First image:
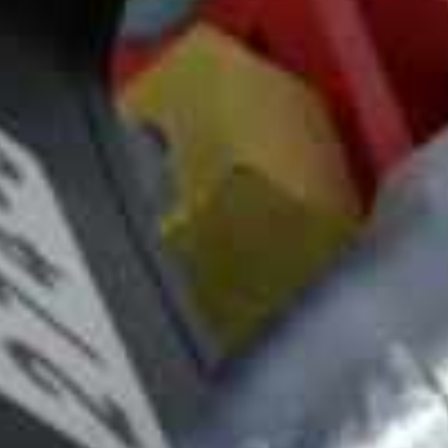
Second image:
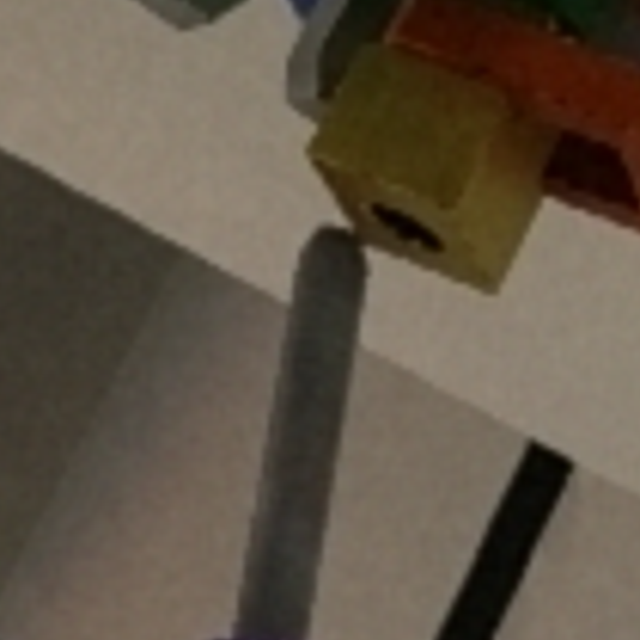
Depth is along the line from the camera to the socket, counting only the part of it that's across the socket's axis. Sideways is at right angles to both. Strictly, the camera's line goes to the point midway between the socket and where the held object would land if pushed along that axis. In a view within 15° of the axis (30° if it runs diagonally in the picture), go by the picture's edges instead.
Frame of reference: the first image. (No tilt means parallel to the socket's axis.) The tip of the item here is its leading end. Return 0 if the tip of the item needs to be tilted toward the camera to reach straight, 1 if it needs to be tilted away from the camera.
1
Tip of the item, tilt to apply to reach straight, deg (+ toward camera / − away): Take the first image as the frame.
-11°
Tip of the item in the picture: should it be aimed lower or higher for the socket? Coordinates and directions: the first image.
higher
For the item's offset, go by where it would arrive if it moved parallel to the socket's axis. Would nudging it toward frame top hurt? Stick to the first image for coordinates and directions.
No
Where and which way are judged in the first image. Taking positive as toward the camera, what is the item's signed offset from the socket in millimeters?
+9.0 mm
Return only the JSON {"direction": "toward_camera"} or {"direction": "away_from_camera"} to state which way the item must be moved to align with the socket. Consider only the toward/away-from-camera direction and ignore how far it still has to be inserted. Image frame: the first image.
{"direction": "away_from_camera"}
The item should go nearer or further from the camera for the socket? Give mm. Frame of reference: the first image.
Further, 9.0 mm.
